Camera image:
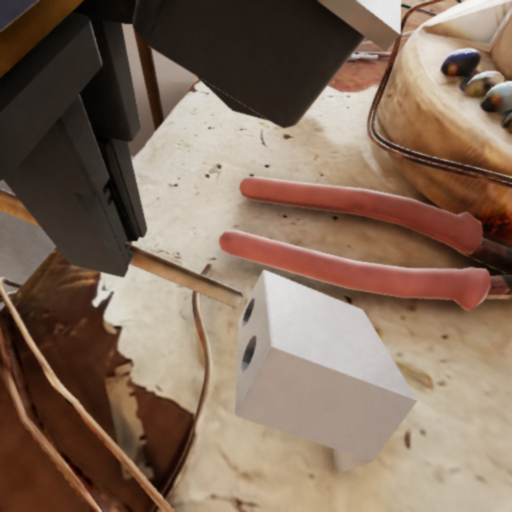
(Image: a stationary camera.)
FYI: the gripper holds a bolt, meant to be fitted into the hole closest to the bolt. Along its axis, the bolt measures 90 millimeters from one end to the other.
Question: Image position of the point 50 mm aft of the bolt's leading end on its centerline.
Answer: [87, 236]

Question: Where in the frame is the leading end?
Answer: [240, 300]

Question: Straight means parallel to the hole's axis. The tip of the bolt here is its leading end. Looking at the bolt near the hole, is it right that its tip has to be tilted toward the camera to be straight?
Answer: Yes

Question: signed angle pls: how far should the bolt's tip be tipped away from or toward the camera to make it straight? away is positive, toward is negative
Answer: -5°

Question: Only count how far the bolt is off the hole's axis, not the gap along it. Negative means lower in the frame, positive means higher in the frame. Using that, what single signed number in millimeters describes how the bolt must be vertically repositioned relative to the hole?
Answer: -3 mm

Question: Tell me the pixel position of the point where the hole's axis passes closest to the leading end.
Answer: [233, 306]

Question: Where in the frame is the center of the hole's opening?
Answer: [248, 312]

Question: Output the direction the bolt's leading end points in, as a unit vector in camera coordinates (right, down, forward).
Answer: [0.88, 0.41, 0.25]

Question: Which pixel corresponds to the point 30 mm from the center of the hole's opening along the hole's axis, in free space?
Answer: [165, 280]

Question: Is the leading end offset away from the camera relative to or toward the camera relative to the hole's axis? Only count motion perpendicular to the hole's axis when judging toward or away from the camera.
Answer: toward

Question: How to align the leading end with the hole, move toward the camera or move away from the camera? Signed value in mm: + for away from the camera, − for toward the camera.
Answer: 7
